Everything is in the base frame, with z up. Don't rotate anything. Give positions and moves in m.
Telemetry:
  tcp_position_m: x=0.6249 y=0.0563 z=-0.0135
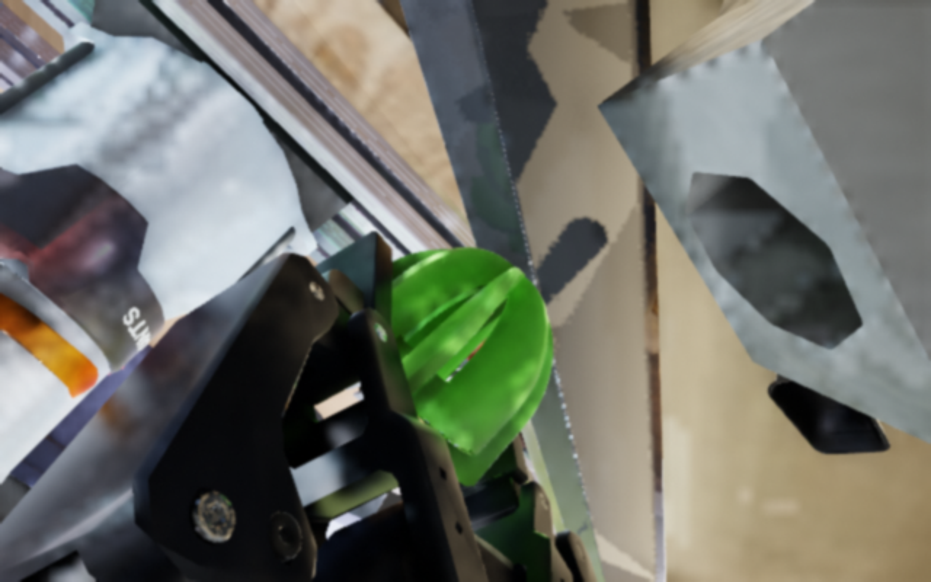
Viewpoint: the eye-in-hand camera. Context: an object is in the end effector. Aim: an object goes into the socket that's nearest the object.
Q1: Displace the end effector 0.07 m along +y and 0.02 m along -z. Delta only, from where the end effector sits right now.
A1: x=0.0000 y=0.0700 z=-0.0200
